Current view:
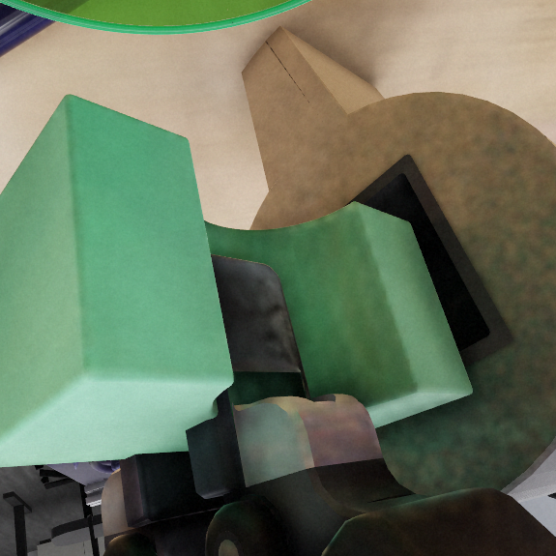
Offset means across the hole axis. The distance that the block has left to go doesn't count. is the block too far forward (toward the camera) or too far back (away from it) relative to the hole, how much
too far forward, 3 mm
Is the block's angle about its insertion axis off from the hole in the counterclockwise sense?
No.
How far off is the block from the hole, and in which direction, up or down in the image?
8 mm down
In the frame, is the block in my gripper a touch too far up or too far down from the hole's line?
down
